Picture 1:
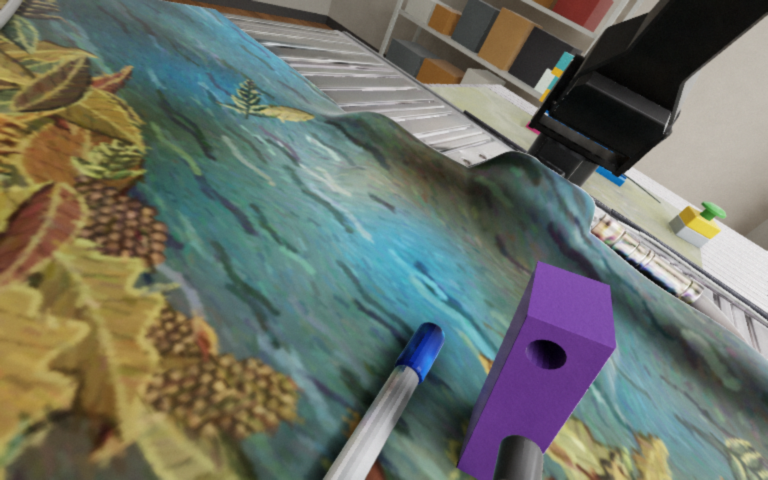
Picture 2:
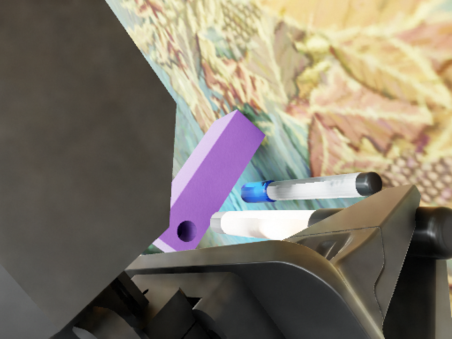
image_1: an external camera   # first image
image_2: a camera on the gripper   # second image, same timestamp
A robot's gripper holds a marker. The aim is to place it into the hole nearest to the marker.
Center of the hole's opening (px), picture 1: x=545, y=354
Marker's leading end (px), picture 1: x=521, y=446
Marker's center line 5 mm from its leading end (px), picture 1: x=519, y=461
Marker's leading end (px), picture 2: x=218, y=222
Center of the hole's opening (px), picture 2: x=187, y=231
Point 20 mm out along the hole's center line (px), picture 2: x=199, y=232
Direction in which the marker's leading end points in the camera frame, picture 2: [-0.45, 0.10, 0.89]
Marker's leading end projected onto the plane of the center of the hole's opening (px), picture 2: x=195, y=222
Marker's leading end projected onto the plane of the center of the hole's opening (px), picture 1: x=533, y=367
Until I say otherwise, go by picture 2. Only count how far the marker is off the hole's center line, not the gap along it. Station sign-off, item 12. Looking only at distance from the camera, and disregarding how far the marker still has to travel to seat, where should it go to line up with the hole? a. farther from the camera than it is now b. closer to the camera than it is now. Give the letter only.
b
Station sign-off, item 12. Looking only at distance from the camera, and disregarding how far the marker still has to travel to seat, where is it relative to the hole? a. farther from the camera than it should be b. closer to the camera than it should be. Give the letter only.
a
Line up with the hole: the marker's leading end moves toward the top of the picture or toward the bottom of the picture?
Down
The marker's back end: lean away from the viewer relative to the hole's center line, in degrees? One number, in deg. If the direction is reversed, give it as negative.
0
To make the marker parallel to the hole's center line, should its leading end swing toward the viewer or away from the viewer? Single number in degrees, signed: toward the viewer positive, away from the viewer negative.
0
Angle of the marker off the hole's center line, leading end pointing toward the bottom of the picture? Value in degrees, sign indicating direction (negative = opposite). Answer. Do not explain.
-1
